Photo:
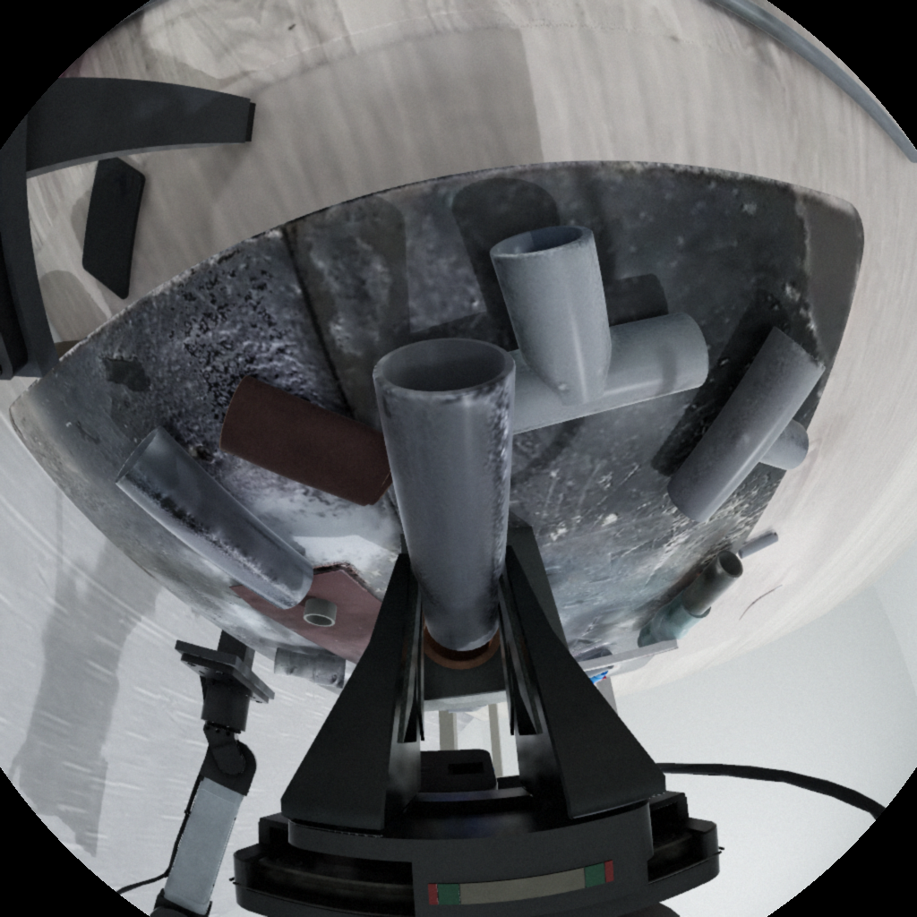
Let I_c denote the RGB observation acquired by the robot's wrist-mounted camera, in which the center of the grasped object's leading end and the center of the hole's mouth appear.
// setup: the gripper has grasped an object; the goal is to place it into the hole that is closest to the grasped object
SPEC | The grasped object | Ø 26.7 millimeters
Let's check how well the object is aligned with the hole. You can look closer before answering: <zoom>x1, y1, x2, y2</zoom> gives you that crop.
<zoom>340, 380, 670, 710</zoom>
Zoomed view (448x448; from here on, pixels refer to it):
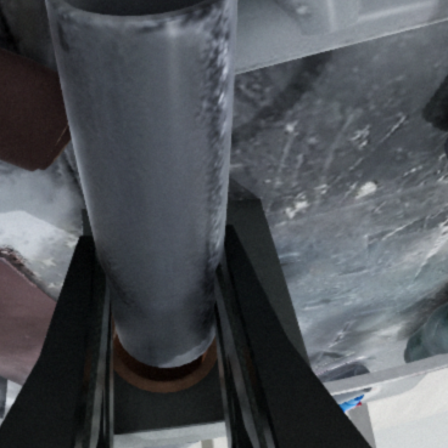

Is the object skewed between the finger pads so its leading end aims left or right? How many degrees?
1° right

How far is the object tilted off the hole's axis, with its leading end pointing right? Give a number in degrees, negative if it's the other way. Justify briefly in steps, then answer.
Leading end at (166,323)
50 mm back along its center line: (157,203)
If it were straight, that would be at (194,220)
The difference has a component of 40.9 px left
At about 5.25 px/mm, that's 40.9 / 5.25 = 7.8 mm
Its rear end leans asin(7.8 / 50) = 9° that way, so its leading end points right
So: 9

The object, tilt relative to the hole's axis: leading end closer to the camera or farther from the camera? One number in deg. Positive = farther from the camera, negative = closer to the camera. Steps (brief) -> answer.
Leading end at (166,323)
50 mm back along its center line: (157,203)
If it were straight, that would be at (194,220)
The difference has a component of 9.7 px farther from the camera
At about 4.23 px/mm, that's 9.7 / 4.23 = 2.3 mm
Its rear end leans asin(2.3 / 50) = 3° that way, so its leading end points closer to the camera
So: -3

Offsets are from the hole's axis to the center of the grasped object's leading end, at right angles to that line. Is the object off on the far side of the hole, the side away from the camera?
No

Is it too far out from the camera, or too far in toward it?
Too far in toward the camera, 1.9 mm.
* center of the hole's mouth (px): (161,337)
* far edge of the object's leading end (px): (177,282)
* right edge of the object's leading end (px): (216,331)
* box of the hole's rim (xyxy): [113, 295, 209, 381]
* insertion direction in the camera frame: [-0.10, 0.73, 0.68]
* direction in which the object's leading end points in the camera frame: [0.04, 0.78, 0.62]
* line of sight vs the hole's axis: 22°
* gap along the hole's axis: 15.4 mm
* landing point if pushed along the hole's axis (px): (160,343)
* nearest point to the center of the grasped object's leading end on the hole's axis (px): (167,316)
